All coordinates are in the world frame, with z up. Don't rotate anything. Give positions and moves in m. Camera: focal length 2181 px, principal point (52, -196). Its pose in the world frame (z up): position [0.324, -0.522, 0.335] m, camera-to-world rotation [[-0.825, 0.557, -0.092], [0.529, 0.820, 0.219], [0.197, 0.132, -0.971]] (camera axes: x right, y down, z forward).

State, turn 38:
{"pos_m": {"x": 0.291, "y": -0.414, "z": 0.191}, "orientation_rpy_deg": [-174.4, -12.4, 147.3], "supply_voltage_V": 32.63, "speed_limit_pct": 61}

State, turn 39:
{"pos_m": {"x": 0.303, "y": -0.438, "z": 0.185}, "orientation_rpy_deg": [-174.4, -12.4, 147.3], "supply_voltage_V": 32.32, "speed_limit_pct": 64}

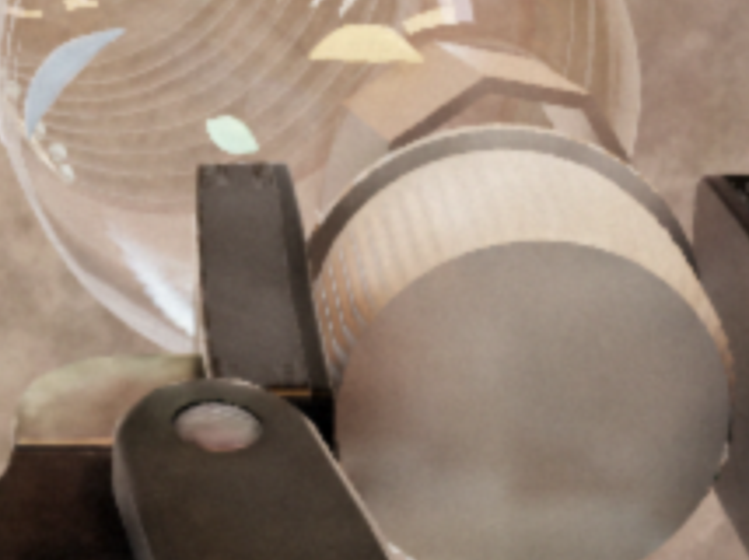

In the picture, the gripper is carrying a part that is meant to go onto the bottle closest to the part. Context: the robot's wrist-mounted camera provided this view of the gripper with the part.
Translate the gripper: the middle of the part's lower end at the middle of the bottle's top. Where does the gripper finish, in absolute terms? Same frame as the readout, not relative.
{"x": 0.296, "y": -0.437, "z": 0.173}
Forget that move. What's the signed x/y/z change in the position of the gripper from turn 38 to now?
{"x": 0.012, "y": -0.024, "z": -0.006}
